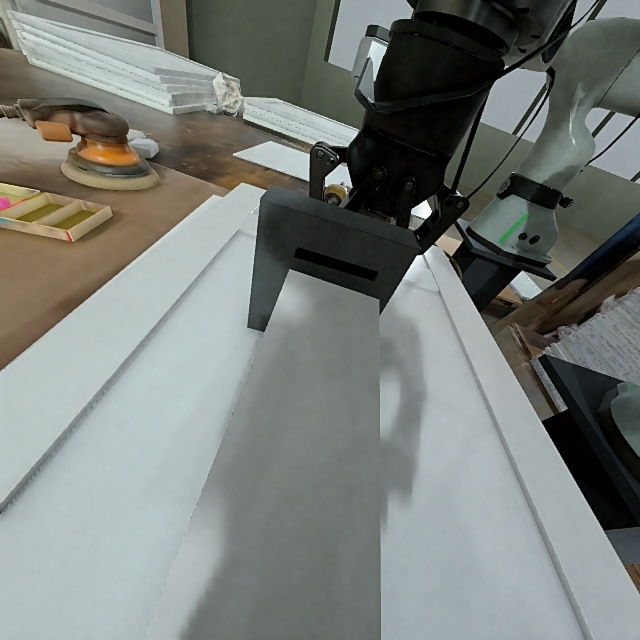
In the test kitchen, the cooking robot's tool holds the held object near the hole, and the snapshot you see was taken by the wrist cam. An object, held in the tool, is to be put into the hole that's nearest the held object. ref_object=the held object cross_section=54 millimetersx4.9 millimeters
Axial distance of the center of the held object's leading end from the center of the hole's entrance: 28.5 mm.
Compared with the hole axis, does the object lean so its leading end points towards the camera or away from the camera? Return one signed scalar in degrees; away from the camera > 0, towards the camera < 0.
-6

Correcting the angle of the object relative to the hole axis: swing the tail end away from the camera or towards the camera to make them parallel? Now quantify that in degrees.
Towards, 6°

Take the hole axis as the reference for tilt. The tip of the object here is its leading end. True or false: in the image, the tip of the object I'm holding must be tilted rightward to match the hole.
False

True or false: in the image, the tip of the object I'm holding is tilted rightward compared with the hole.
True

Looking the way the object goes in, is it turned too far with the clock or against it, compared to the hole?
With it
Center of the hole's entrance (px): (336, 264)
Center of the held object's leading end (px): (334, 287)
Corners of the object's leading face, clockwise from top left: (289, 268), (379, 299), (375, 304), (287, 275)
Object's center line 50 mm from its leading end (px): (320, 361)
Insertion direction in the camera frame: [0.10, -0.67, 0.73]
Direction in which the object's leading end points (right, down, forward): [0.16, -0.74, 0.66]
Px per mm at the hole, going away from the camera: 1.3
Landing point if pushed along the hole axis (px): (336, 262)
